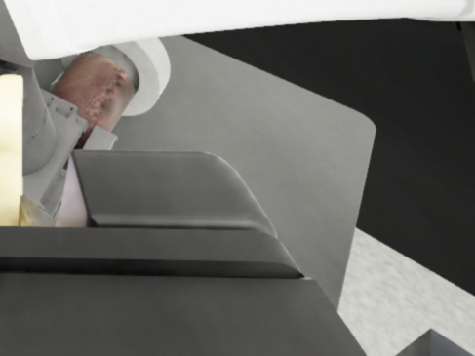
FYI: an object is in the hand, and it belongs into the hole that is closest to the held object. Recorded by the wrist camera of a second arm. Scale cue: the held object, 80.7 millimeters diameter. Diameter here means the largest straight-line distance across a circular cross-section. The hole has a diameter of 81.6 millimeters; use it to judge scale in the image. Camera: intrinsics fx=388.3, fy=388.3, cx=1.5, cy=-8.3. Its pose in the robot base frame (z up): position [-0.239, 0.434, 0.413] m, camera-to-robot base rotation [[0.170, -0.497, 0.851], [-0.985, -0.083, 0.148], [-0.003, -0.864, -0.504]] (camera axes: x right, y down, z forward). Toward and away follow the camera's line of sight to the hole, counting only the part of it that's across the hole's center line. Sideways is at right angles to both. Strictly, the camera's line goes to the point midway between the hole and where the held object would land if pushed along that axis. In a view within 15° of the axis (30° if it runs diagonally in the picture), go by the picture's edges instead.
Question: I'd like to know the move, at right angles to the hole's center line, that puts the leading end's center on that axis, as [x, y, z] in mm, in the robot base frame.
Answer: [0.1, 0.1, 3.4]
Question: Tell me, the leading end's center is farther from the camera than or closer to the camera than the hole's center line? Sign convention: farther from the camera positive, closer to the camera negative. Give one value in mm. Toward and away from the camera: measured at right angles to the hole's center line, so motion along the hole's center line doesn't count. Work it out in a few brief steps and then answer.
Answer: Leading end at [101, 79], hole at [106, 71]
Gap along the axis ≈ 12.1 mm
Pushed straight in, it lands at [105, 73]
Its miss has a component of 1.9 px farther from the camera
Scale that way ≈ 0.59 px/mm
Offset = 1.9 / 0.59 = 3.2 mm
Answer: 3.2
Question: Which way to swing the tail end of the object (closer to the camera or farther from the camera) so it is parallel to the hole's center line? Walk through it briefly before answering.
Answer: If it were straight, the object would be seen about 45° from end-on
It's seen about 52° from end-on
Its tail end leans 52 - 45 = 7° farther from the camera, so its leading end points closer to the camera
Answer: Closer
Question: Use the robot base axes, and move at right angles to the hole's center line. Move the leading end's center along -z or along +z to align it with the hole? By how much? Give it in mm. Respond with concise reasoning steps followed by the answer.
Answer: Move right ≈ -1.3 mm, along [-0.44, -0.83, -0.35]
Move farther from the camera ≈ -3.2 mm, along [0.17, 0.31, -0.94]
z: -1.3 × -0.35 + -3.2 × -0.94 = 3.5 mm
Answer: +z, 3.5 mm
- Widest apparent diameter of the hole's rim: 71 px
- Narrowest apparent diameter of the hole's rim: 49 px
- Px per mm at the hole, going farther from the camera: 0.6
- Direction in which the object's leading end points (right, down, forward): [0.60, -0.51, 0.61]
